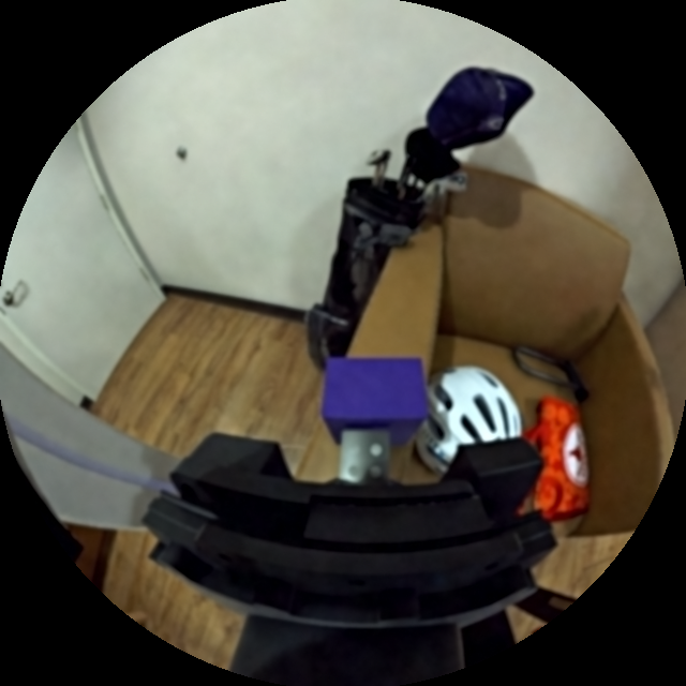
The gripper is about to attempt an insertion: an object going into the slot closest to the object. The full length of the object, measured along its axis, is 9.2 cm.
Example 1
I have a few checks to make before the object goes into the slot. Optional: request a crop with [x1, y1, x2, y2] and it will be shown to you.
[300, 390, 410, 500]
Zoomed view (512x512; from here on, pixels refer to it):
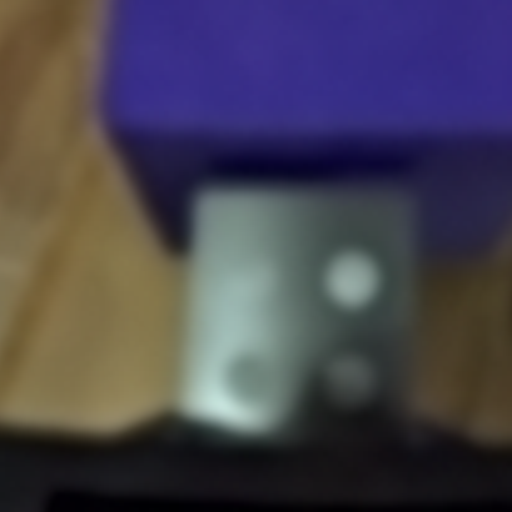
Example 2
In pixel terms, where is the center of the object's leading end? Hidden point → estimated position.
[305, 193]
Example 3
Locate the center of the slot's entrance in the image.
[311, 164]
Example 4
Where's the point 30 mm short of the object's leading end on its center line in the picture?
[298, 391]
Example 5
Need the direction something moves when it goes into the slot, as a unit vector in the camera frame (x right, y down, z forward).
[0.06, -0.81, 0.59]
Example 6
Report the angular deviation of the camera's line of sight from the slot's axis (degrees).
73.5 degrees
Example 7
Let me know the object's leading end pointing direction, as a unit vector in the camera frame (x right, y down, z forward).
[0.06, -0.80, 0.59]
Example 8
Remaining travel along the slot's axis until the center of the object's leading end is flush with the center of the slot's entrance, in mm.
6 mm
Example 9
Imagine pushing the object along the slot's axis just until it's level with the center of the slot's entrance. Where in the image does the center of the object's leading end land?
[306, 156]
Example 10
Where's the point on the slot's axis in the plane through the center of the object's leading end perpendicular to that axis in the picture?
[310, 200]
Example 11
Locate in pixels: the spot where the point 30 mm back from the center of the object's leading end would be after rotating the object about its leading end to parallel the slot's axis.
[299, 391]
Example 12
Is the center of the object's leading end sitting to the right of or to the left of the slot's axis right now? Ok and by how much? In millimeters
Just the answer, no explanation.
left, 1 mm
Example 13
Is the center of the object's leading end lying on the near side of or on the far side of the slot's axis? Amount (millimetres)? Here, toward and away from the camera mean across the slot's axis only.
Can't tell exactly from this view: somewhere between 10 mm to the near side and 2 mm to the far side. I'd look again from closer, or from another side.
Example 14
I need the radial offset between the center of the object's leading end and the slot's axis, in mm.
4 mm
